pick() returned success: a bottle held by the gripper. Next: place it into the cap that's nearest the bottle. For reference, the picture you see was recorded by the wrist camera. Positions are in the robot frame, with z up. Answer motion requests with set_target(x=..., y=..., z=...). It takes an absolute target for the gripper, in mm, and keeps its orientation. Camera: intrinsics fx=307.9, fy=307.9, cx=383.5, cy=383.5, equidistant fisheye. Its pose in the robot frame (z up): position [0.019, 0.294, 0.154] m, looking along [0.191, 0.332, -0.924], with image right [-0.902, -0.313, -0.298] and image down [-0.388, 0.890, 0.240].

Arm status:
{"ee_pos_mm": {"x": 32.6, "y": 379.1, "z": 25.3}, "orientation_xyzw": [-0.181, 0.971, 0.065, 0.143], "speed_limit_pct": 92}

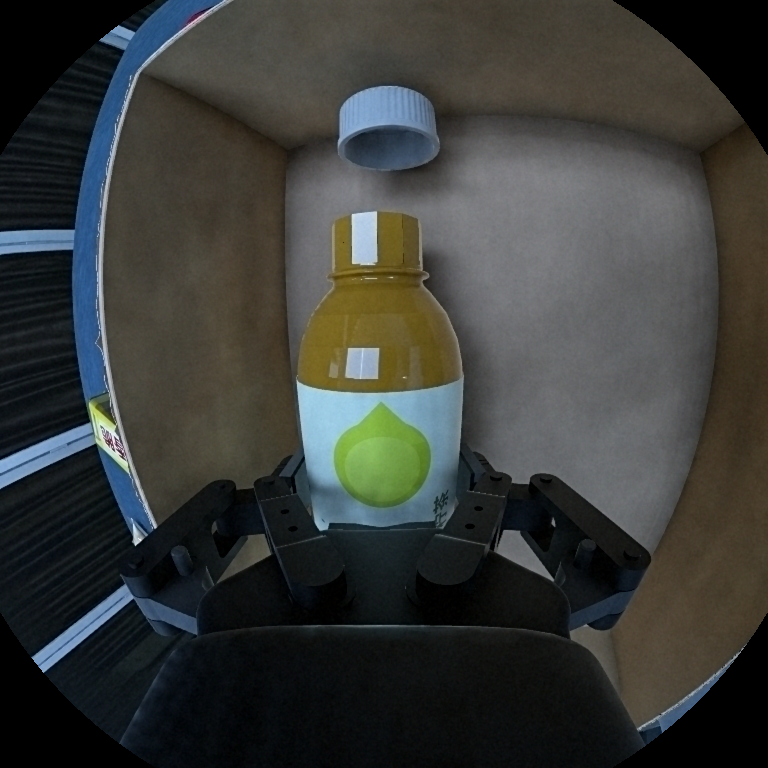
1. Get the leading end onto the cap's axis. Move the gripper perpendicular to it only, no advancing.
set_target(x=26.5, y=376.7, z=26.4)
